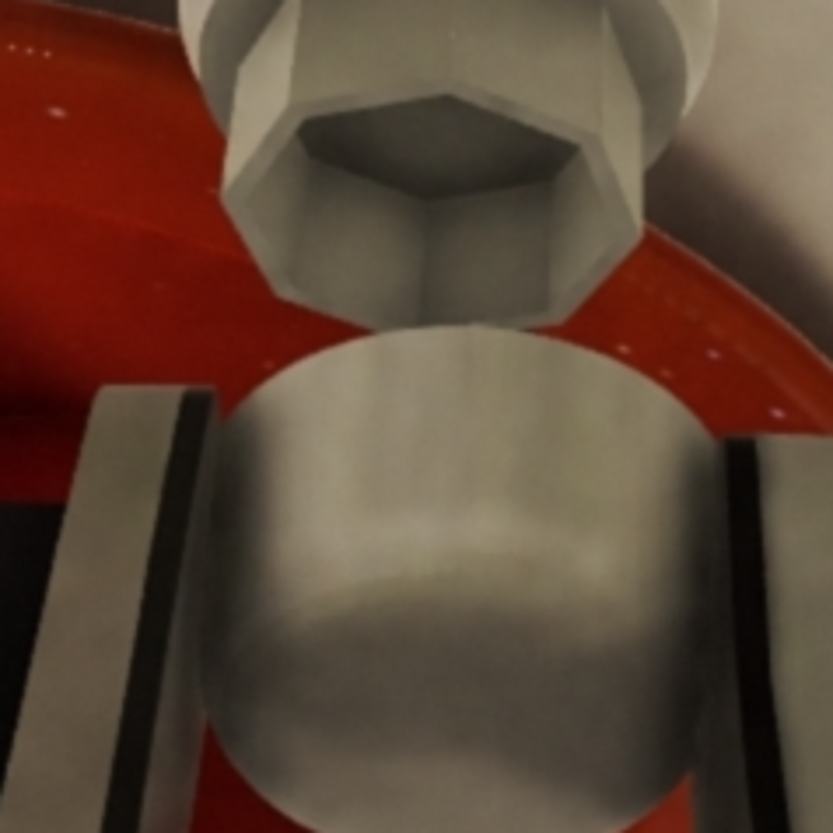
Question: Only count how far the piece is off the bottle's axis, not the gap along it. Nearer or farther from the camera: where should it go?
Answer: nearer
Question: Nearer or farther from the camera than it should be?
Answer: farther
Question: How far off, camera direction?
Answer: 6.3 mm too far from the camera.
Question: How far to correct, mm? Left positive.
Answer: 3.4 mm
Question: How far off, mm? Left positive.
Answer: -3.4 mm
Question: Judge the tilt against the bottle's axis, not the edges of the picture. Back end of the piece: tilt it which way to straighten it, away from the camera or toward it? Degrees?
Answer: Away from the camera, 9°
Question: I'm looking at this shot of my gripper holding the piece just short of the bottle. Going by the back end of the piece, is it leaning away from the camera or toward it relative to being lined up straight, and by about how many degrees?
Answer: Toward the camera, 9°
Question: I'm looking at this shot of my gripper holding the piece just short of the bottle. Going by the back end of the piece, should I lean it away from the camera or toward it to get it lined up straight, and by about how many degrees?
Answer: Away from the camera, 9°
